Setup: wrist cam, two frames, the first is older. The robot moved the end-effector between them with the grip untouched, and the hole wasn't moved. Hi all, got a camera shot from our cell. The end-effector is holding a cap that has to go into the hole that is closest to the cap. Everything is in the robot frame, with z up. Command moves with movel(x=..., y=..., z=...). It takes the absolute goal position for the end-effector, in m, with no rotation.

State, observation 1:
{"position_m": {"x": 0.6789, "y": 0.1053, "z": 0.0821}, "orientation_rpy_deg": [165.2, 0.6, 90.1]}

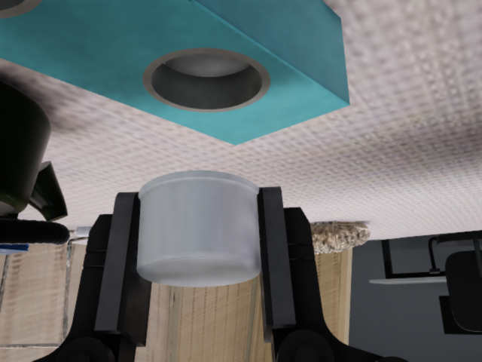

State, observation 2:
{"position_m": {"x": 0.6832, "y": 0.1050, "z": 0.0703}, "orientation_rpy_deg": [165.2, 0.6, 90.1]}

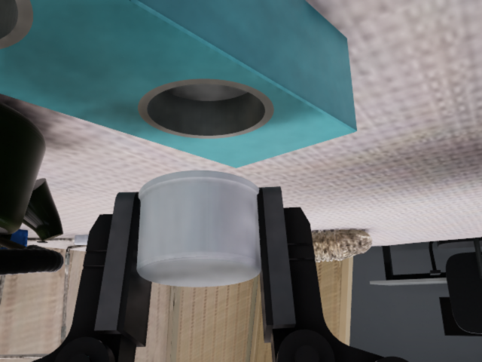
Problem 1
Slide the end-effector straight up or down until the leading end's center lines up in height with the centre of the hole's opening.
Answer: movel(x=0.6832, y=0.1050, z=0.0443)
